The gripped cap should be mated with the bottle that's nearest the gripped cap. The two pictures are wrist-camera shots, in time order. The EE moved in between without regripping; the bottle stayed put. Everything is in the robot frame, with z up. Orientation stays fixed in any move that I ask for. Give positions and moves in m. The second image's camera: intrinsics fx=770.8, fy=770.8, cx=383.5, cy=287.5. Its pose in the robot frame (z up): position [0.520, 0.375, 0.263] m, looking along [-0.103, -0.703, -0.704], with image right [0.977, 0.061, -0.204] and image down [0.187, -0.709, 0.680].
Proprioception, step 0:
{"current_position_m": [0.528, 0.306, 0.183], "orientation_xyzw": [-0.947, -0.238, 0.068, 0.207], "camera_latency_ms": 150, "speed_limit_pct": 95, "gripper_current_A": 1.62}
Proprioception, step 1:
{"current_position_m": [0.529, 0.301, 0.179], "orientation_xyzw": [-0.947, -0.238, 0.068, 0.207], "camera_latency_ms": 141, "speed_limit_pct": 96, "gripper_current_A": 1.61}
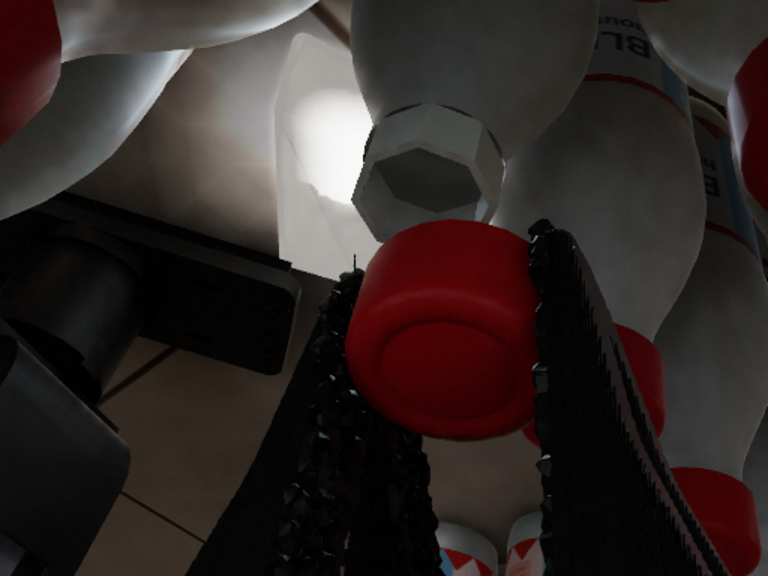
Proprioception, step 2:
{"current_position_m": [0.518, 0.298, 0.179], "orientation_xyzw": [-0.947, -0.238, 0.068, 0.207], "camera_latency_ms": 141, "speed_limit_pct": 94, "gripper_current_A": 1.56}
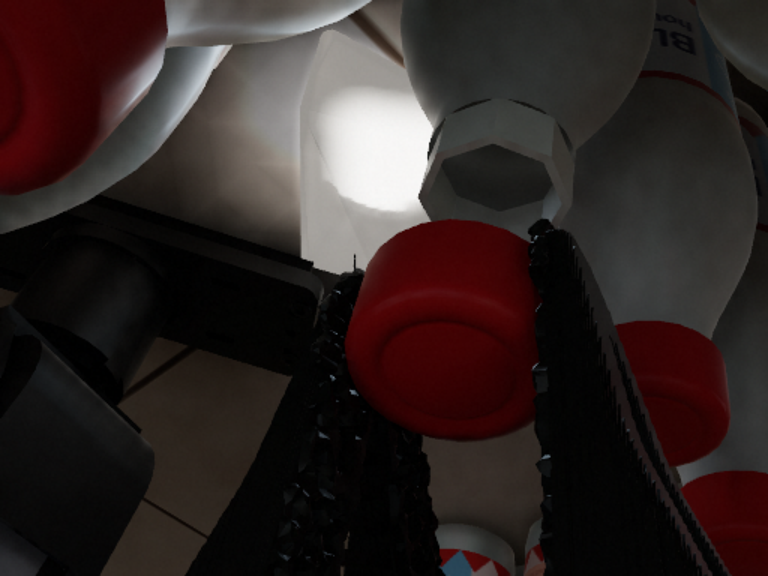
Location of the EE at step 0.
[0.528, 0.306, 0.183]

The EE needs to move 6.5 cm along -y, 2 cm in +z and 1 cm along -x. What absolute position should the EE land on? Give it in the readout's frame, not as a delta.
[0.508, 0.233, 0.199]
